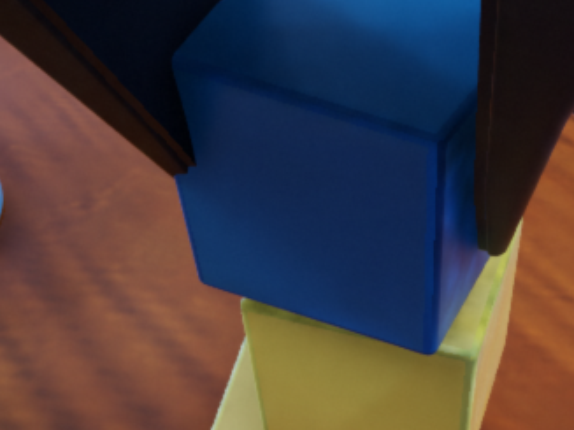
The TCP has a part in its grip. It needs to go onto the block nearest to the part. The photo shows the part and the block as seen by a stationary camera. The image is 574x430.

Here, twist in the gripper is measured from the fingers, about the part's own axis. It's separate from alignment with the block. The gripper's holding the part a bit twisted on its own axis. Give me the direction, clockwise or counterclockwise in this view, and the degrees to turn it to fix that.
Counterclockwise, 12°

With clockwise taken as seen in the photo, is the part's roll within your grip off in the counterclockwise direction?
No

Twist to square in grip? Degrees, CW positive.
-12°

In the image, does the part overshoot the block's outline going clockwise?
Yes.

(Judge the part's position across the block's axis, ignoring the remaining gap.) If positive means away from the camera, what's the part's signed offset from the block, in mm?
-3 mm

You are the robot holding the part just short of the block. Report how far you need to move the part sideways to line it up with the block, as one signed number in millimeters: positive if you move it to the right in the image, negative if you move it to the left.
+3 mm
